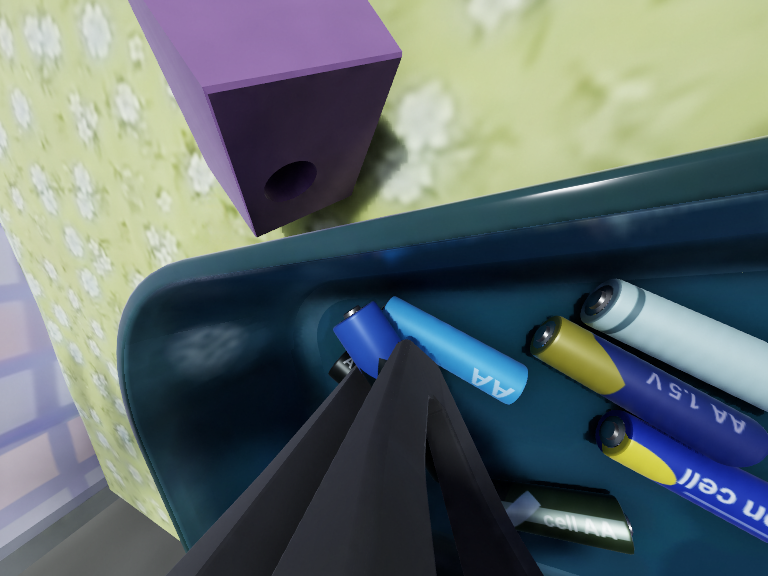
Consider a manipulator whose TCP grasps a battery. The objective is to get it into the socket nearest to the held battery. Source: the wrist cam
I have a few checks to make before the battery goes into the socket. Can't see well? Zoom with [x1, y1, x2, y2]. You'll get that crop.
[130, 40, 440, 350]
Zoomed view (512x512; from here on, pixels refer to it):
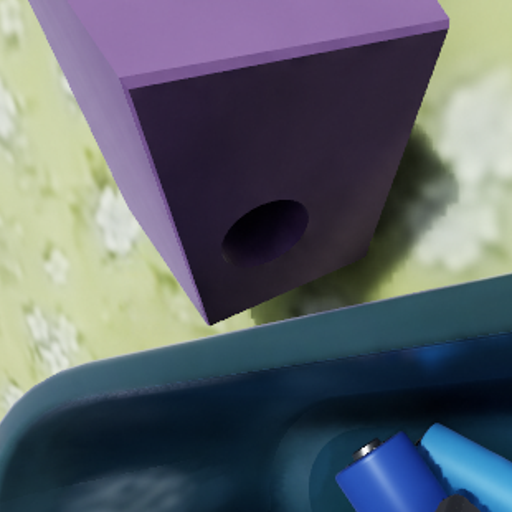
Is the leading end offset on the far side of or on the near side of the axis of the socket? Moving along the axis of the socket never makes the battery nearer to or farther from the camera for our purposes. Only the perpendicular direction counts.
far side
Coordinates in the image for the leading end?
[364, 445]
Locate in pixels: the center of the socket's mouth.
[267, 235]
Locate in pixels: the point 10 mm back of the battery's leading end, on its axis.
[397, 495]
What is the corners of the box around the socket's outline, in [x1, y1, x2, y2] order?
[221, 199, 308, 267]
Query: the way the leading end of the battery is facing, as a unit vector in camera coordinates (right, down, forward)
[-0.56, -0.83, 0.01]
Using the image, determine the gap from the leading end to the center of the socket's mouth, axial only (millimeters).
35.8 mm
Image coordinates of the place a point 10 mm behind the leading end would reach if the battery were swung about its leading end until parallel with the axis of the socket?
[397, 495]
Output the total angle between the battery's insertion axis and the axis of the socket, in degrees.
0°
